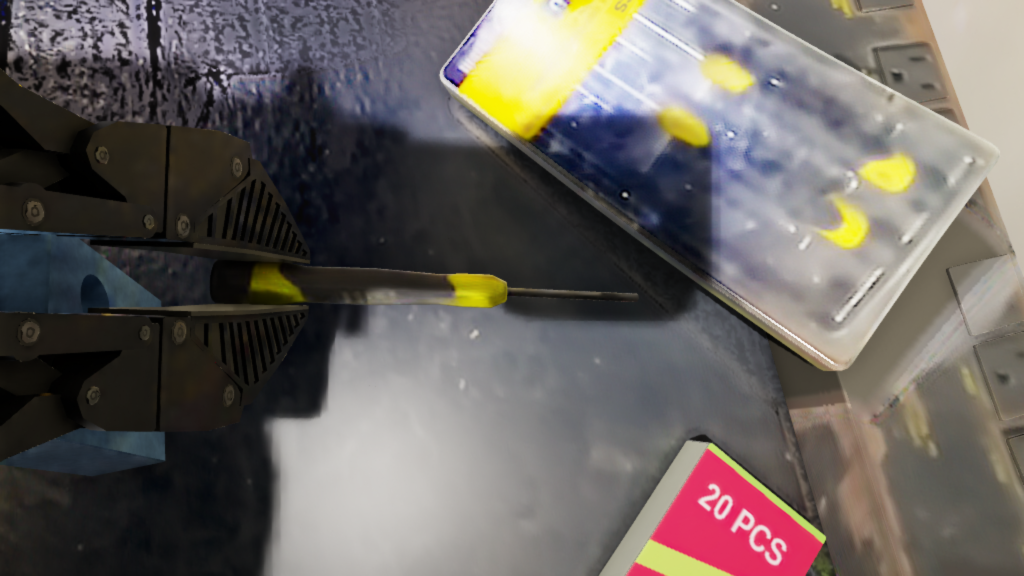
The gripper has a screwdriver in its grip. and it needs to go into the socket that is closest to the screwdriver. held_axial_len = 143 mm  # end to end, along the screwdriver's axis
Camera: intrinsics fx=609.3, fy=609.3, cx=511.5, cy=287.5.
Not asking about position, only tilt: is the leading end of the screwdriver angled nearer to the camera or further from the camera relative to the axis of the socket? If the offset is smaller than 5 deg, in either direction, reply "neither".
neither
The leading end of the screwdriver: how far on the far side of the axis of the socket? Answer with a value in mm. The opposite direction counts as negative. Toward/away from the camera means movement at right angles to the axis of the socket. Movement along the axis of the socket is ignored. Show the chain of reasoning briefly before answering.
Leading end at (216, 281), socket at (95, 301)
Gap along the axis ≈ 36.4 mm
Pushed straight in, it lands at (94, 300)
Its miss has a component of 0.2 px nearer to the camera
Scale that way ≈ 1.61 px/mm
Offset = 0.2 / 1.61 = 0.1 mm
=> -0.1
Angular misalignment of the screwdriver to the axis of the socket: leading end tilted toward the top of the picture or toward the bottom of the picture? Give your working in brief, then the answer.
Leading end at (216, 281)
50 mm back along its center line: (373, 287)
If it were straight, that would be at (371, 256)
The difference has a component of 30.8 px toward the bottom of the picture
At about 2.97 px/mm, that's 30.8 / 2.97 = 10.4 mm
Its tail end leans asin(10.4 / 50) = 12° that way, so its leading end points toward the top of the picture
=> Up
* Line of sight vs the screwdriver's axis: 73 deg
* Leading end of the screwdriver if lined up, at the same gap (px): (216, 282)
